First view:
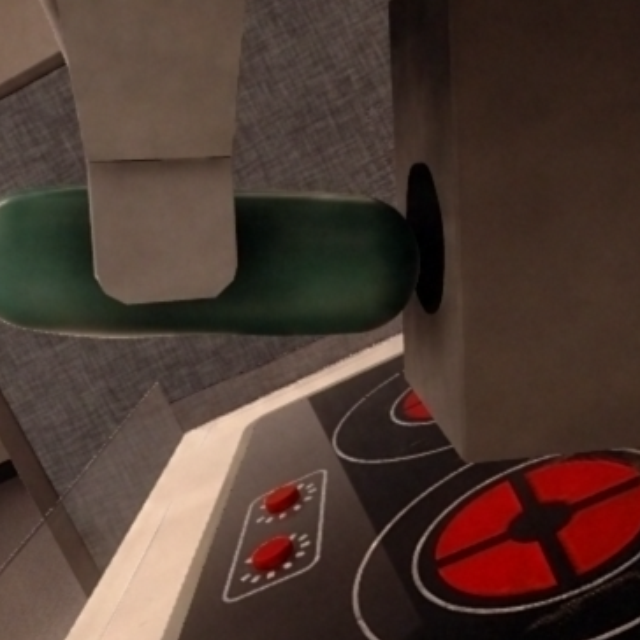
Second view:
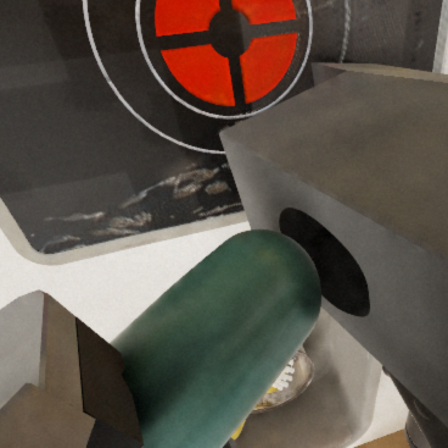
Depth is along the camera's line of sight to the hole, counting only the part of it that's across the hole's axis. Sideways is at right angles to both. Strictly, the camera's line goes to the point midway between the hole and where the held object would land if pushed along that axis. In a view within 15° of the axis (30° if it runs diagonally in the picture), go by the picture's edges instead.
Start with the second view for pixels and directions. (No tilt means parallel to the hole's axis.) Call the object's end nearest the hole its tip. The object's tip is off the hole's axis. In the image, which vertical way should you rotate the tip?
Down
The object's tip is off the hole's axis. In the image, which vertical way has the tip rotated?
Up
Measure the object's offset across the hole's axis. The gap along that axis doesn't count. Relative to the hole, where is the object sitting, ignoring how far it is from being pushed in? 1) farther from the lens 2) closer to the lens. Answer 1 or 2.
1
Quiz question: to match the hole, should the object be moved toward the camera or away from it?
Toward it
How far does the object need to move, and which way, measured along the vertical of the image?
4.7 mm toward the bottom
